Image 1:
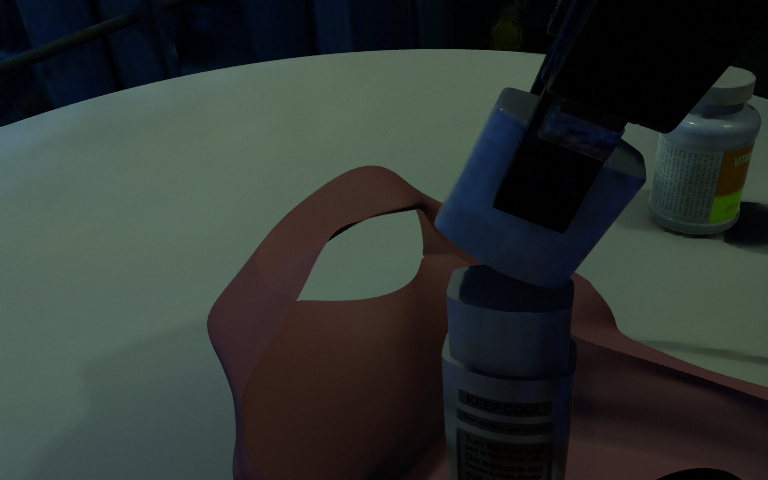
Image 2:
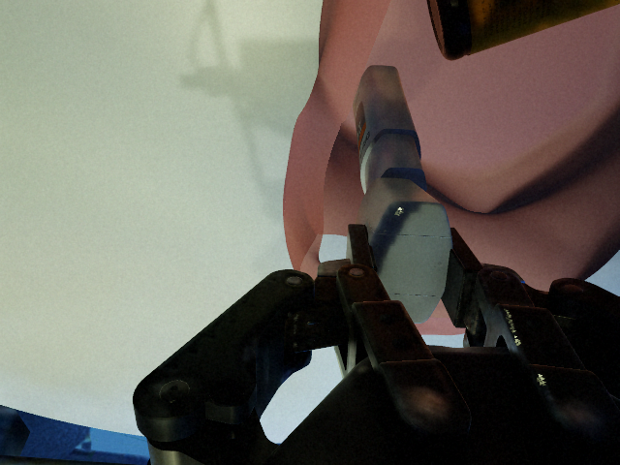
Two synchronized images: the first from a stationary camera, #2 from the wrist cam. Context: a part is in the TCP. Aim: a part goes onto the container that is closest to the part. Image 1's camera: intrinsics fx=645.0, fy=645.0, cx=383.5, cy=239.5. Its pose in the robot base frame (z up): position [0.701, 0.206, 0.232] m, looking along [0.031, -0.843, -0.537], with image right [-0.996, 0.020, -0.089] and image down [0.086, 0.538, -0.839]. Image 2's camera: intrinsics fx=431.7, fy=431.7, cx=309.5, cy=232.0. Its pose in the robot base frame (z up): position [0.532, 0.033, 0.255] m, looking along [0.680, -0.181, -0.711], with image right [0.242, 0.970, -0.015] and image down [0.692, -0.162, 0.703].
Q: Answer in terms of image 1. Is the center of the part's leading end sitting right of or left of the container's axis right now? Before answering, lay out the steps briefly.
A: Leading end at [500, 243], container at [509, 286]
Gap along the axis ≈ 13.2 mm
Pushed straight on, it lands at [500, 277]
Its miss has a component of 9.7 px left
Scale that way ≈ 3.09 px/mm
Offset = 9.7 / 3.09 = 3.1 mm
Answer: Left

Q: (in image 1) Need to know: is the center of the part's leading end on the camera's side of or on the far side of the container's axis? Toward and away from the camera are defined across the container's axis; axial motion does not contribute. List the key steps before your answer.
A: Image 1: leading end at [500, 243], container at [509, 286]
Image 2: leading end at [387, 228], container at [396, 203]
Let g be the gap along the axis, d the offset away from image 1's camera, and s the offset to the right in image 1
s ≈ -3.1 mm
In image 1 it looks 13.8 mm out along the axis: 0.8 g + 0.6 d + 0.01 s = 13.8
In image 2 it looks -5.9 mm across the axis (right is positive): -0.98 d + 0.22 s = -5.9
Solving: g = 13.3 mm, d = 5.3 mm
Answer: Far side

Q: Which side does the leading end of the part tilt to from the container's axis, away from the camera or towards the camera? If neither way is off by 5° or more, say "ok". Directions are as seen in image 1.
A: ok

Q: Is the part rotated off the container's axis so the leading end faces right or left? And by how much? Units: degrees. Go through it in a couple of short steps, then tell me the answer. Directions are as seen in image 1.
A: Leading end at [500, 243]
10 mm back along its center line: [515, 220]
If it were straight, that would be at [501, 217]
The difference has a component of 14.7 px right
At about 3.25 px/mm, that's 14.7 / 3.25 = 4.5 mm
Its tail end leans asin(4.5 / 10) = 27° that way, so its leading end points left
Answer: Left, 27°
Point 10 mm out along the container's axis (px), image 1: [510, 261]
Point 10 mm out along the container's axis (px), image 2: [399, 217]
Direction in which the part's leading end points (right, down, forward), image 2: [0.00, -0.31, 0.95]
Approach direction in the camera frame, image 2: [0.01, -0.70, 0.71]
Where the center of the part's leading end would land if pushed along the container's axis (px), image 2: [384, 208]

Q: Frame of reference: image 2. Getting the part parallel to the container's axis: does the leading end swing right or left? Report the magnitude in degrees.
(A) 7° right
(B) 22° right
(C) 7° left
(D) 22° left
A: A

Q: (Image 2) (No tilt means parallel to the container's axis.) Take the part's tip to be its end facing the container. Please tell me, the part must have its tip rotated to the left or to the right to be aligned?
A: To the right.
